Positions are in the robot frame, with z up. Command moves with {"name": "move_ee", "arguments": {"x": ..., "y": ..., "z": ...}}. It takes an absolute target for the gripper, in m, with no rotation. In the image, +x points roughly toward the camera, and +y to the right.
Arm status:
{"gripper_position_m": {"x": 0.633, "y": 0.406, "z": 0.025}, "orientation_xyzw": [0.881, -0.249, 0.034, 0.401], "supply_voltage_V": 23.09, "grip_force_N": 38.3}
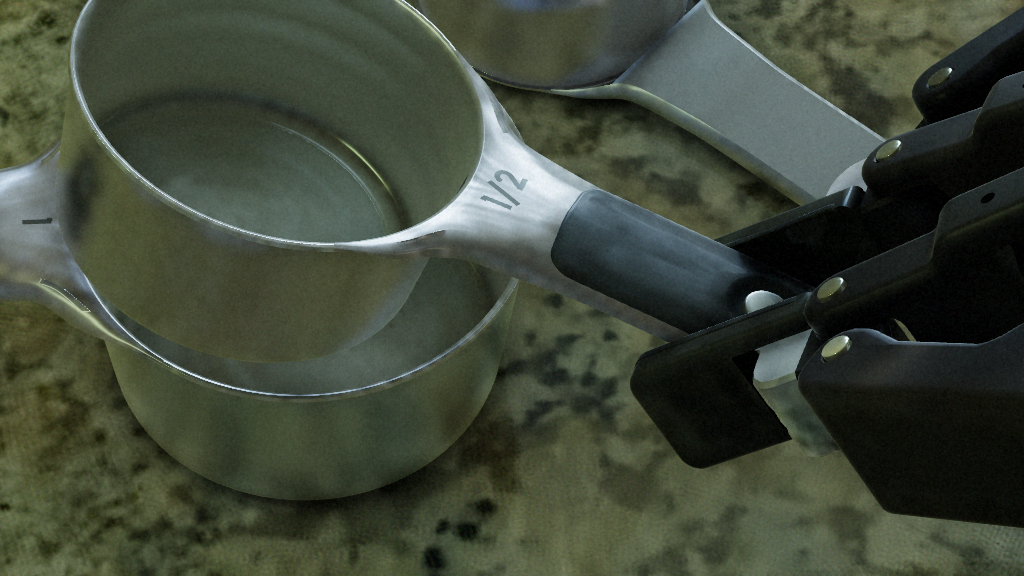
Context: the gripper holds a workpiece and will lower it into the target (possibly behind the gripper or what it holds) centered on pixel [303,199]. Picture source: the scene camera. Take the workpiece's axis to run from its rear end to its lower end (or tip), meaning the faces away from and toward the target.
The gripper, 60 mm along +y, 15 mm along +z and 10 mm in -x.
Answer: {"name": "move_ee", "arguments": {"x": 0.623, "y": 0.466, "z": 0.040}}
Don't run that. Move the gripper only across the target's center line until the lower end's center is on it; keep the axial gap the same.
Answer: {"name": "move_ee", "arguments": {"x": 0.619, "y": 0.418, "z": 0.025}}
